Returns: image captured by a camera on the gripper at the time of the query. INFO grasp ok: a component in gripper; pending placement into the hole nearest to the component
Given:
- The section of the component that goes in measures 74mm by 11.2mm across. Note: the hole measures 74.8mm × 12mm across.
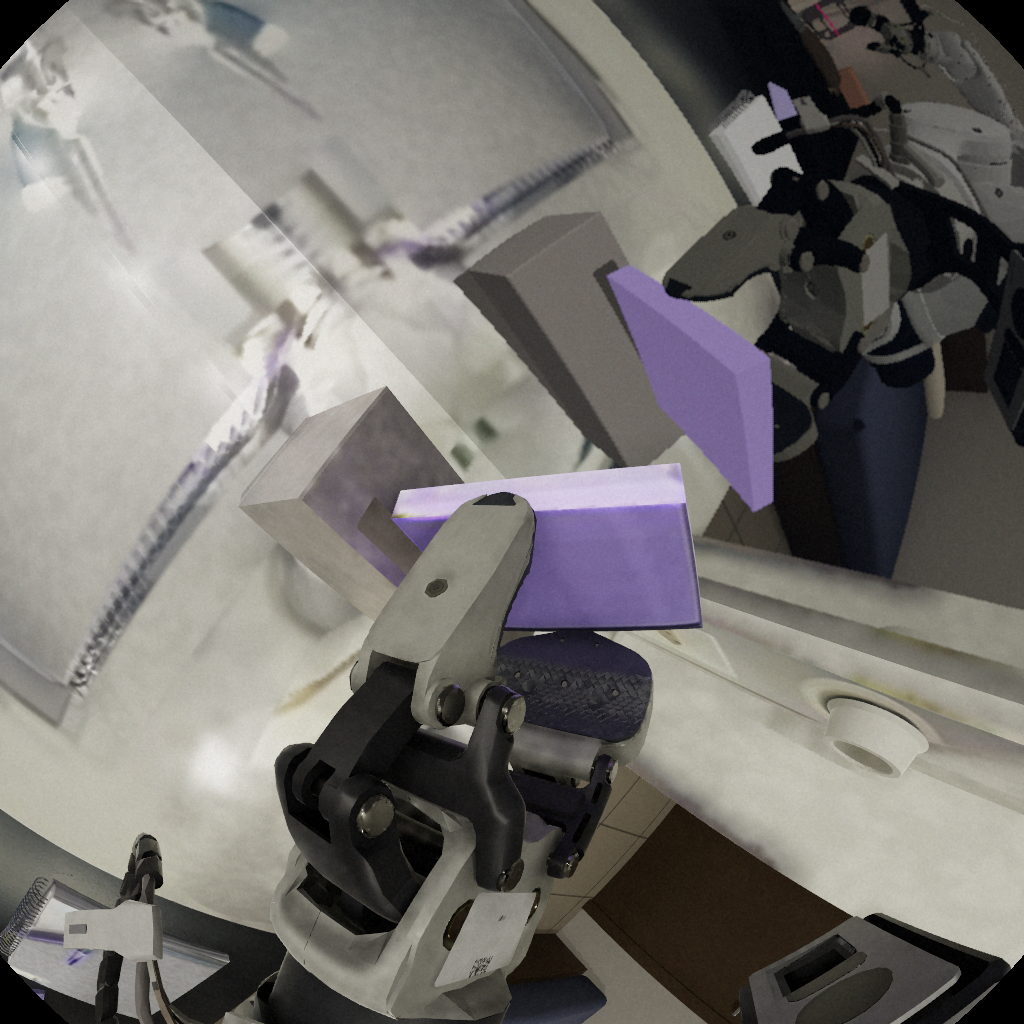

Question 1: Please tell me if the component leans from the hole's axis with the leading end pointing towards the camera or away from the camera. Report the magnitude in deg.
Towards, 12°
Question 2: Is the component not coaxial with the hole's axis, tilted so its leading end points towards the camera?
Yes
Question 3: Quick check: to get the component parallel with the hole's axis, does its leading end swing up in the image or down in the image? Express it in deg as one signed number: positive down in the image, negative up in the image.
-5
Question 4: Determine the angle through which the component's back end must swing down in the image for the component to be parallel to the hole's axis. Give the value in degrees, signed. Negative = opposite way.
5
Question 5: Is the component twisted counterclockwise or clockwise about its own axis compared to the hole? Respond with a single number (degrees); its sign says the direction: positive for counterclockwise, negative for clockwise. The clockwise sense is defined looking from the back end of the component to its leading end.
3
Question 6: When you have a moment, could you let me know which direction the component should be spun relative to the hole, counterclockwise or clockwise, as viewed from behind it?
Clockwise
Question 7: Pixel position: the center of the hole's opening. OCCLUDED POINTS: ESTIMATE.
(435, 579)
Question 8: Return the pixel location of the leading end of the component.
(454, 571)
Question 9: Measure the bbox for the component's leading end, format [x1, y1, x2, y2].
[391, 491, 499, 627]
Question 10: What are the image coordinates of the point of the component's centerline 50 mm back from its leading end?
(598, 566)
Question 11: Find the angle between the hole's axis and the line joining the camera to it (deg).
43°
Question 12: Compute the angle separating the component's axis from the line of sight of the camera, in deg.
57°
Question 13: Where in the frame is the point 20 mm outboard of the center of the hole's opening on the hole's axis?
(477, 583)
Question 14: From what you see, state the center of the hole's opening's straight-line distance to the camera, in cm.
16.5 cm
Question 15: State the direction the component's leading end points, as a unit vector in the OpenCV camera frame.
[-0.90, 0.08, 0.43]
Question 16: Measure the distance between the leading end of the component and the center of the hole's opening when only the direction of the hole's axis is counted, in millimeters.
9 mm
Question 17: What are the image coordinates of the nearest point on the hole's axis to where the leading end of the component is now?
(452, 581)
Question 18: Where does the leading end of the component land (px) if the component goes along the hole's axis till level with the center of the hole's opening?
(437, 570)
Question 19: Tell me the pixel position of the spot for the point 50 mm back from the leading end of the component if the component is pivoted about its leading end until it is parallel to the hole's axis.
(584, 579)
